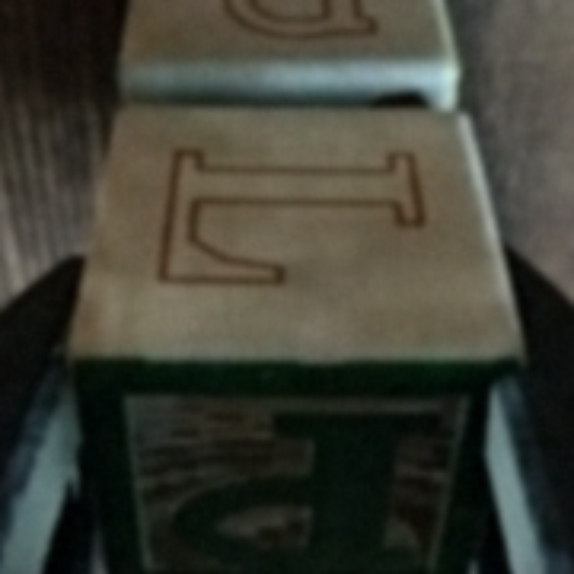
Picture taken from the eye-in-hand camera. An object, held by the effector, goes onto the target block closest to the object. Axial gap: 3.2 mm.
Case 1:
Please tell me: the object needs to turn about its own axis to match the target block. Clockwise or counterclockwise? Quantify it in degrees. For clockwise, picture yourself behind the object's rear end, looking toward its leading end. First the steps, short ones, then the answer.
Across its leading end, its midline runs from (127, 232) to (450, 235)
Matched to the target block, that would run from (127, 234) to (450, 233)
So it's rolled about 1° clockwise
Final answer: 1 deg counterclockwise
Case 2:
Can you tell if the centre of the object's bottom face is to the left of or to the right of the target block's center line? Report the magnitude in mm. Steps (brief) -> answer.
Leading end at (289, 235), target block at (287, 197)
Gap along the axis ≈ 3.2 mm
Pushed straight on, it lands at (289, 211)
Its miss has a component of 1.7 px right
Scale that way ≈ 10.7 px/mm
Offset = 1.7 / 10.7 = 0.2 mm
Final answer: 0.2 mm right
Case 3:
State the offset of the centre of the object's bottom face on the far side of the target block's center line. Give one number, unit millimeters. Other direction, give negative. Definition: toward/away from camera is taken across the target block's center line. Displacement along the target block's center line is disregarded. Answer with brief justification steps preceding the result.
Leading end at (289, 235), target block at (287, 197)
Gap along the axis ≈ 3.2 mm
Pushed straight on, it lands at (289, 211)
Its miss has a component of 13.8 px to the far side
Scale that way ≈ 7.62 px/mm
Offset = 13.8 / 7.62 = 1.8 mm
Final answer: 1.8
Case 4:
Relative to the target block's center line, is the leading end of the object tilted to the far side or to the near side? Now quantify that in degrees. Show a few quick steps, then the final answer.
If it were straight, the object would be seen about 46° from end-on
It's seen about 41° from end-on
Its rear end leans 46 - 41 = 5° to the near side, so its leading end points to the far side
Final answer: 5 deg to the far side
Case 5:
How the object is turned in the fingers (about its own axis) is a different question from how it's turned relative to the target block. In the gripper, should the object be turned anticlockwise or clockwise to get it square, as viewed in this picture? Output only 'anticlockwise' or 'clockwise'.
anticlockwise
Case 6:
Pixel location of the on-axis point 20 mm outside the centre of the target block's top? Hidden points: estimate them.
(289, 368)
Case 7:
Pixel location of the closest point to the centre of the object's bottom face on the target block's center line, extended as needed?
(287, 222)
